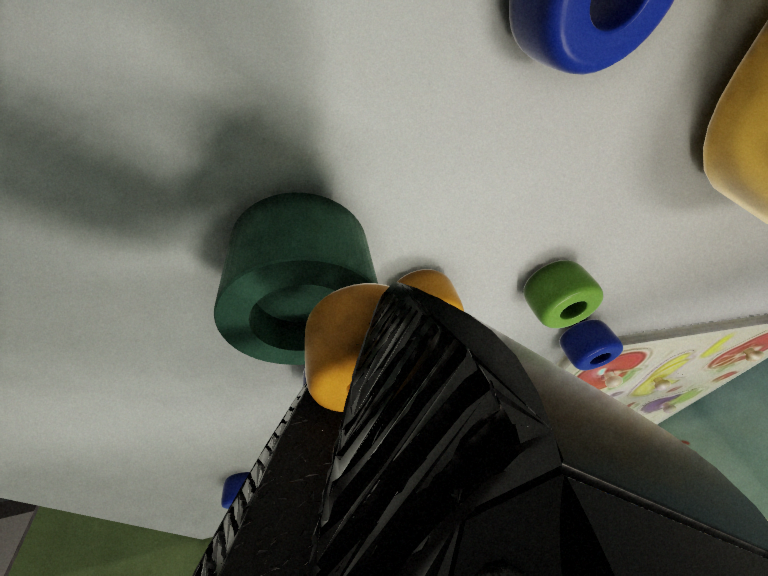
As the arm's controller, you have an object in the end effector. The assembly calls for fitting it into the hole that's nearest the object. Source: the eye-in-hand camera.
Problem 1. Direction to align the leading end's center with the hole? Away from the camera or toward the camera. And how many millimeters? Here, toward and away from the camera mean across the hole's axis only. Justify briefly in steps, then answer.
Leading end at [361, 317], hole at [304, 321]
Gap along the axis ≈ 8.8 mm
Pushed straight in, it lands at [357, 292]
Its miss has a component of 22.7 px toward the camera
Scale that way ≈ 2.39 px/mm
Offset = 22.7 / 2.39 = 9.5 mm
Final answer: away, 9.5 mm
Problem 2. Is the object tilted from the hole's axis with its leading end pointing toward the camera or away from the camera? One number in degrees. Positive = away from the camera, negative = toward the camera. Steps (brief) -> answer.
If it were straight, the object would be seen about 51° from end-on
It's seen about 52° from end-on
Its rear end leans 52 - 51 = 1° away from the camera, so its leading end points toward the camera
Final answer: -1
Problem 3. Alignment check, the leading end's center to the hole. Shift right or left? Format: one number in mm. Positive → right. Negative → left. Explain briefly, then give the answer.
Leading end at [361, 317], hole at [304, 321]
Gap along the axis ≈ 8.8 mm
Pushed straight in, it lands at [357, 292]
Its miss has a component of 55.5 px right
Scale that way ≈ 3.68 px/mm
Offset = 55.5 / 3.68 = 15.1 mm
Final answer: -15.1
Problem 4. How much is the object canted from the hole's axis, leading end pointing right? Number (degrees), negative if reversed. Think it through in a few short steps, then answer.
Leading end at [361, 317]
10 mm back along its center line: [367, 351]
If it were straight, that would be at [368, 351]
The difference has a component of 0.5 px left
At about 4.34 px/mm, that's 0.5 / 4.34 = 0.1 mm
Its rear end leans asin(0.1 / 10) = 1° that way, so its leading end points right
Final answer: 1
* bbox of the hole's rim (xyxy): [248, 284, 355, 350]
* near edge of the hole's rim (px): [296, 284]
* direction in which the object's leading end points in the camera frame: [-0.18, -0.72, 0.67]
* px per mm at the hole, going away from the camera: 2.3
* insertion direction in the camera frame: [-0.19, -0.71, 0.68]
